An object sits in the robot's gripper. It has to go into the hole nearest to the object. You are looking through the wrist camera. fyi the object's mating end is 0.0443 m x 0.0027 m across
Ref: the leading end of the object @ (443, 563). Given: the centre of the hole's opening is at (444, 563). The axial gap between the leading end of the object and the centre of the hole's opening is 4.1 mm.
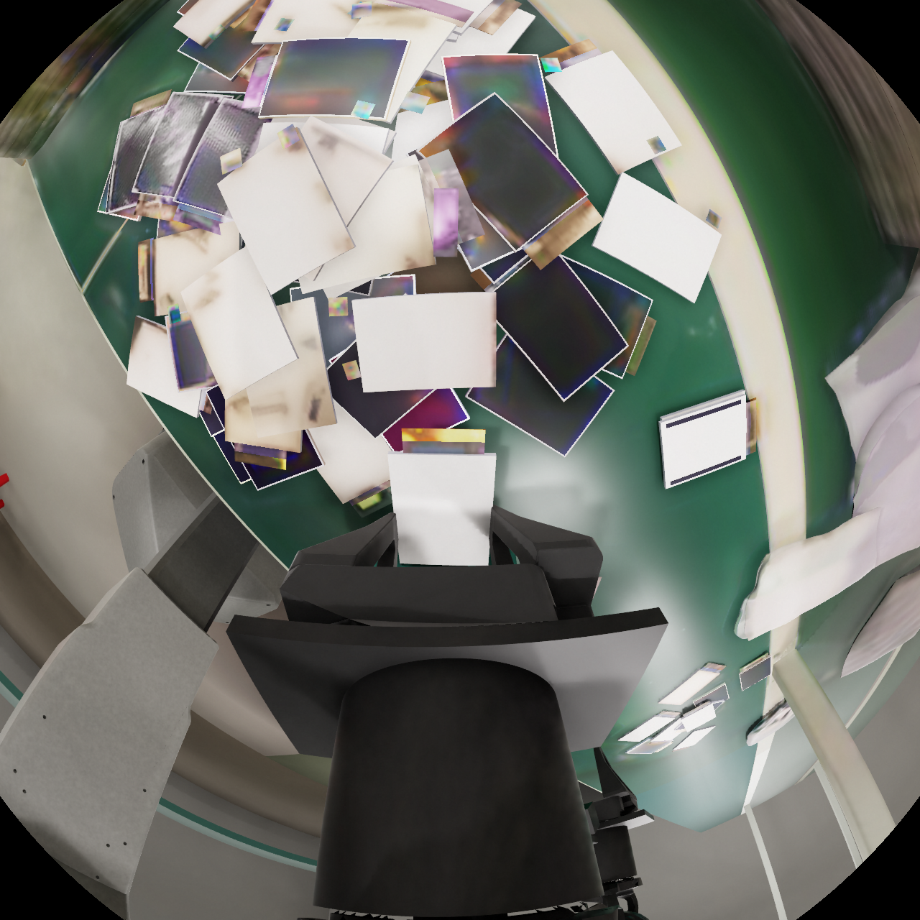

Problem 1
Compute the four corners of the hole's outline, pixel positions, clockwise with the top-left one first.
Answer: (400, 560), (487, 560), (488, 565), (400, 565)
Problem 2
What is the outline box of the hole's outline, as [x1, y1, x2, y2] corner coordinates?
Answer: [400, 560, 488, 565]
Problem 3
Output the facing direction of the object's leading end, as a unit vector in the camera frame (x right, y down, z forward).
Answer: [-0.02, 0.86, 0.52]
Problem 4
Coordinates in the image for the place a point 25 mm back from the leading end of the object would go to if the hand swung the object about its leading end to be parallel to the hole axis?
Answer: (442, 533)
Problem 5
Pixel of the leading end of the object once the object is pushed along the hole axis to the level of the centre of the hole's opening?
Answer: (444, 567)
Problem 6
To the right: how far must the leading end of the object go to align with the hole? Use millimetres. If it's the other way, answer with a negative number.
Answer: 0.1
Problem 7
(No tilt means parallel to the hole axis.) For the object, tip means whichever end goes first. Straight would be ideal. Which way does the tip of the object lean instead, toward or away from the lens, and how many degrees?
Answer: Toward the lens, 11°
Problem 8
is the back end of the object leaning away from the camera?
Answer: yes
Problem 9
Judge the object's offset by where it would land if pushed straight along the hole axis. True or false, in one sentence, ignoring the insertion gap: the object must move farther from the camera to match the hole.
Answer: True, it must move farther from the camera.
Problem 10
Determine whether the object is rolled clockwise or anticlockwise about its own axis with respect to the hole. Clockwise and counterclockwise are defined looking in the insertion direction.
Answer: Clockwise
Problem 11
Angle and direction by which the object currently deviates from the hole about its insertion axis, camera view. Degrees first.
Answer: 2° clockwise
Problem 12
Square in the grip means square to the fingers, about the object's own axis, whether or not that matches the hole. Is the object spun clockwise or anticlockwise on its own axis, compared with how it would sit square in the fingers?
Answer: Clockwise
